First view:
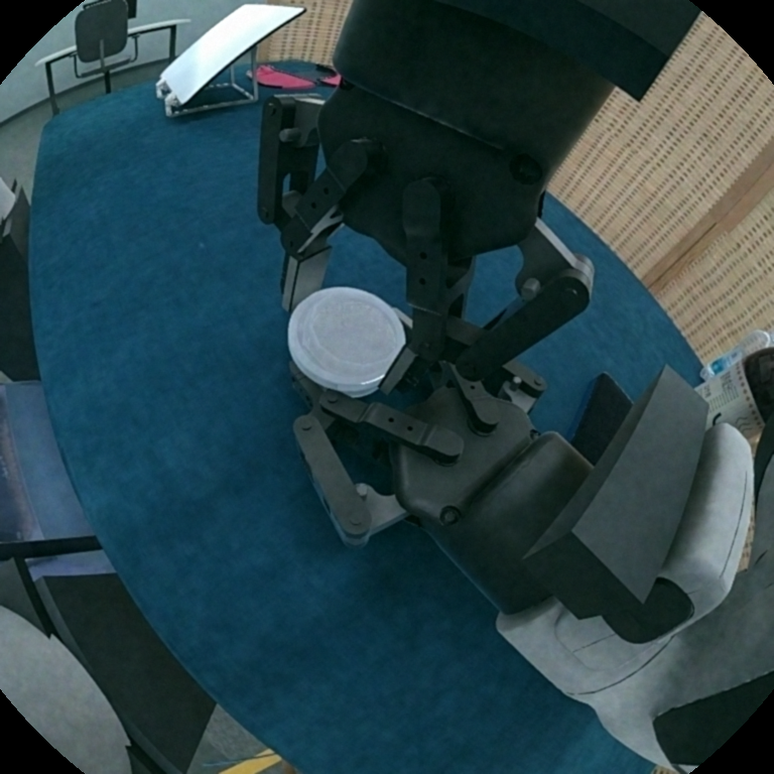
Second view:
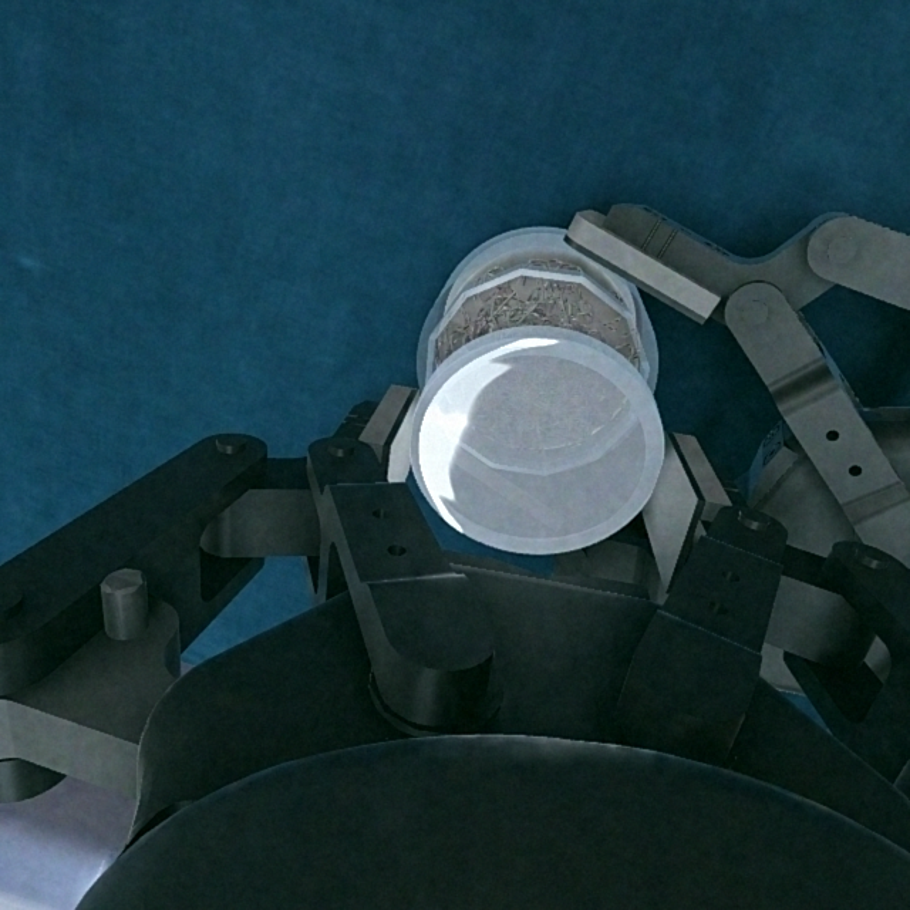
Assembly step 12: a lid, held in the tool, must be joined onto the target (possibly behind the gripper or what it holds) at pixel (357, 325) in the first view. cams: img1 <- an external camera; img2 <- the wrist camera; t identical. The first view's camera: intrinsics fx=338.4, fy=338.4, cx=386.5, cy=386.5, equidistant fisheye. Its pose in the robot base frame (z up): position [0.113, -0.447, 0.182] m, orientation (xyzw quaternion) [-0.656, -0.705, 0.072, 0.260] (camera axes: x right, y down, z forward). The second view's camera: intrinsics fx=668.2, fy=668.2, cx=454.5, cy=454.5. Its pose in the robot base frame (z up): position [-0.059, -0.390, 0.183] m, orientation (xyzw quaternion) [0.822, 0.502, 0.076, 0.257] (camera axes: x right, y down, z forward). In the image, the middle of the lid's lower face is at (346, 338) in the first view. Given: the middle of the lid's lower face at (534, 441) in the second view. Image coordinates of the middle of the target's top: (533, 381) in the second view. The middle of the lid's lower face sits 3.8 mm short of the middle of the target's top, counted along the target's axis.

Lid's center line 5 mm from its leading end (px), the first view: (347, 333)
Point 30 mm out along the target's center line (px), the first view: (370, 288)
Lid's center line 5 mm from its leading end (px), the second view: (533, 452)
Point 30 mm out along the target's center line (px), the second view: (529, 441)
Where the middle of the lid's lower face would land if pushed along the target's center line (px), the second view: (534, 434)
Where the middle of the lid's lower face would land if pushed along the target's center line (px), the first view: (344, 342)

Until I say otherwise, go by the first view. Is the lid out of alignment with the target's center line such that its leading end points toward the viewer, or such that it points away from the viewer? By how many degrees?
Away, 1°

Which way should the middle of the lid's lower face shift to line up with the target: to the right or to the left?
Right

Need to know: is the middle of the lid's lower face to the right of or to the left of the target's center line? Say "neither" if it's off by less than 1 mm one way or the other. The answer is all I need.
Left

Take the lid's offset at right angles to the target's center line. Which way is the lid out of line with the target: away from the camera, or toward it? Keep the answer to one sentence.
It is out of line toward the camera.

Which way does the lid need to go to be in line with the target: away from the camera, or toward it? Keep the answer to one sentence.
It needs to go away from the camera.
